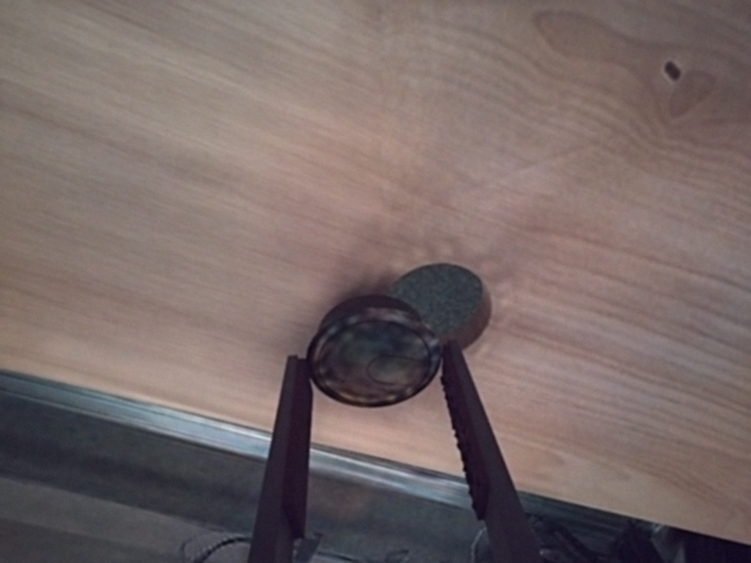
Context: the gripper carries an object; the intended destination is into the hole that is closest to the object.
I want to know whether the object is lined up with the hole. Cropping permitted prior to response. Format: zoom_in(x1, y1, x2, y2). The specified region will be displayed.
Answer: zoom_in(170, 40, 620, 490)
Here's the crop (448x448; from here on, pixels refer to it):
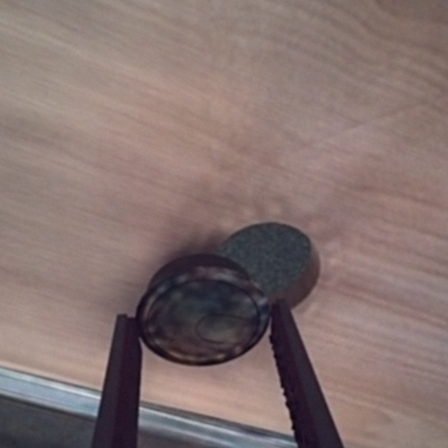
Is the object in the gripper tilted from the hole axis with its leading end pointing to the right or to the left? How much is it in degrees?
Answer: 0°
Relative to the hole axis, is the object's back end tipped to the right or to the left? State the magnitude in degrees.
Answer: 0°
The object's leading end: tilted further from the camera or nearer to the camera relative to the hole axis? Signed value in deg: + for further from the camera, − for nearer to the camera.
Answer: -6
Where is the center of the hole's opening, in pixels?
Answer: [265, 272]
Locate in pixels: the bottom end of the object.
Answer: [200, 297]
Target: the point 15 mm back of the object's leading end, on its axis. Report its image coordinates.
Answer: [202, 324]
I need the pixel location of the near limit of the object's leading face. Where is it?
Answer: [190, 254]
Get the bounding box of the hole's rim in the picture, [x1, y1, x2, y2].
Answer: [210, 223, 320, 316]
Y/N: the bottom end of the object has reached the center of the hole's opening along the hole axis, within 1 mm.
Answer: No
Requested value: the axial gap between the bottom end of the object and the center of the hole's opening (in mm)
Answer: 9 mm
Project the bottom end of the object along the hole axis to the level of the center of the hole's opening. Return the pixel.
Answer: [199, 283]
